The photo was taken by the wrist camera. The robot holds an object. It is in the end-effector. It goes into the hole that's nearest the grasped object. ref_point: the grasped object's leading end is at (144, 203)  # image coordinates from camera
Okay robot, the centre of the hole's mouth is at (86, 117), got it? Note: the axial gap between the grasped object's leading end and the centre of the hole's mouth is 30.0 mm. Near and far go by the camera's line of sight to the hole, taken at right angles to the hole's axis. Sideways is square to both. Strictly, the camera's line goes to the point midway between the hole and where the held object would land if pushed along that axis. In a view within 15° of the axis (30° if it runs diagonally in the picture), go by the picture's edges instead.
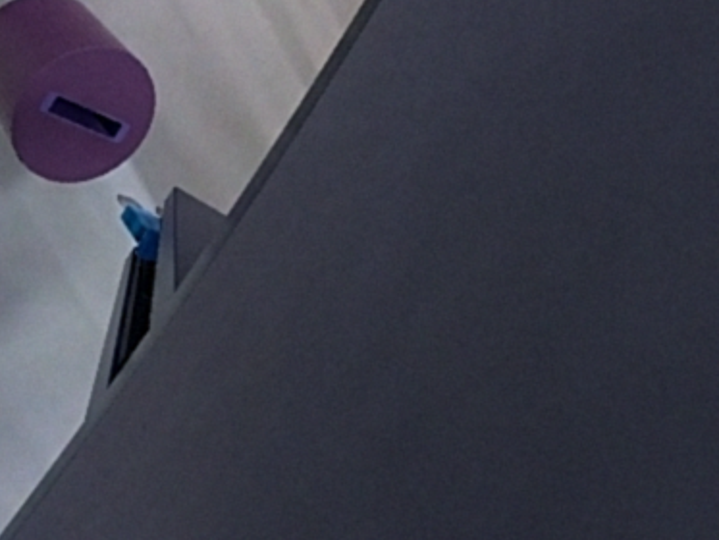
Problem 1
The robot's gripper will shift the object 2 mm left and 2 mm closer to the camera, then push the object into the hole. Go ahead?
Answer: No. That move goes the wrong way. Tilt the object's rear end 3 deg farther from the camera, pivoting on its leading end. Roll it 3 deg clockwise, as seen from its rear end. Shift the object 2 mm right and 2 mm closer to the camera. Then push it straight in.
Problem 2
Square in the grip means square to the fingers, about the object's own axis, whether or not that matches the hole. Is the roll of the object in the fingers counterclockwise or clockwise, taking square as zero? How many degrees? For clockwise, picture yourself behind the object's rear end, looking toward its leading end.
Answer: counterclockwise, 2 deg
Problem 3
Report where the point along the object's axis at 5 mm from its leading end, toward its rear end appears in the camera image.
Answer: (154, 217)
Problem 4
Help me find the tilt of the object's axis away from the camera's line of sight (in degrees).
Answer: 41 deg
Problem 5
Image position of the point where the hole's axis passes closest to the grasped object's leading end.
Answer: (147, 192)
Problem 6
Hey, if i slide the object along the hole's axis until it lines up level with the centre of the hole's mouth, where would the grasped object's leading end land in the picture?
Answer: (83, 128)
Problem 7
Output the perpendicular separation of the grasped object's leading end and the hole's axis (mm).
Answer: 2 mm
